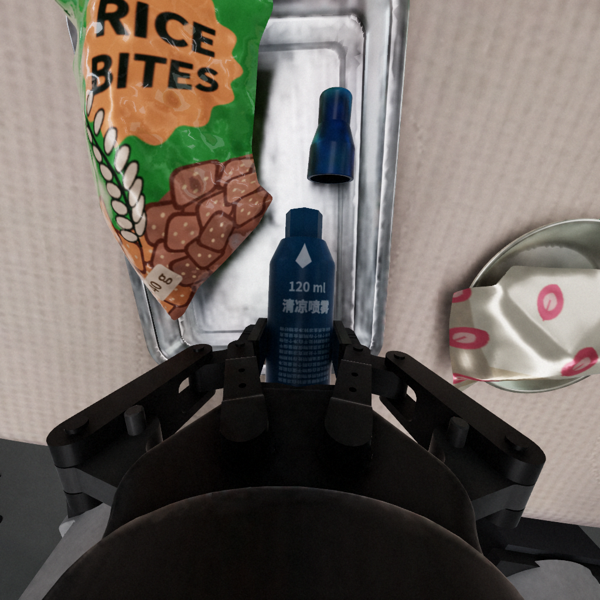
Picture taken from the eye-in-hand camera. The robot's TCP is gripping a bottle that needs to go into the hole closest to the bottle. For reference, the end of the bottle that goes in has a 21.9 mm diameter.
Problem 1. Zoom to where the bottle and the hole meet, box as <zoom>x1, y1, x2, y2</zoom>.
<zoom>180, 110, 430, 360</zoom>
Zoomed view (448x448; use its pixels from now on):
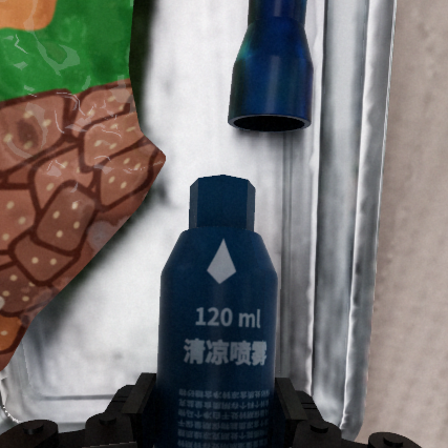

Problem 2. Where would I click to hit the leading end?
[222, 187]

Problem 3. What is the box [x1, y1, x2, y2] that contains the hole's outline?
[233, 115, 304, 131]

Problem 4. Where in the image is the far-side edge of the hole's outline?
[266, 131]

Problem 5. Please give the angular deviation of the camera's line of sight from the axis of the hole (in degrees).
79°

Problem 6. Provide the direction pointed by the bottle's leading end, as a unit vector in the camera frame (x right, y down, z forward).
[0.04, -1.00, -0.01]

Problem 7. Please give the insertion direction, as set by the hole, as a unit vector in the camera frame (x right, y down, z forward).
[0.04, -0.96, -0.29]

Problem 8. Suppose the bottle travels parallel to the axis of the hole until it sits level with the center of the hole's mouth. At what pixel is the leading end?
[225, 120]

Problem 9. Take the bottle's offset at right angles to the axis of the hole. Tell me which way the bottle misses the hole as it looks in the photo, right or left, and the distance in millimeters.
Left, 15.0 millimeters

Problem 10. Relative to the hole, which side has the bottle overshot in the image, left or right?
Left

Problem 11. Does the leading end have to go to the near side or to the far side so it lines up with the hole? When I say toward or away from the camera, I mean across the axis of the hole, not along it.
far side

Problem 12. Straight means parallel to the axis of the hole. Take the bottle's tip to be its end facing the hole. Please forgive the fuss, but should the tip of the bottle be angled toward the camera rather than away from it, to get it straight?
Yes

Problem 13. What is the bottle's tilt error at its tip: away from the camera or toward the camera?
The tip is off by 16° away from the camera.

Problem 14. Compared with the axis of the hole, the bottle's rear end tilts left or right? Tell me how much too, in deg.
right, 1°

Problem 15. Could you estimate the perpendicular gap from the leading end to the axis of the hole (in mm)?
15.5 mm
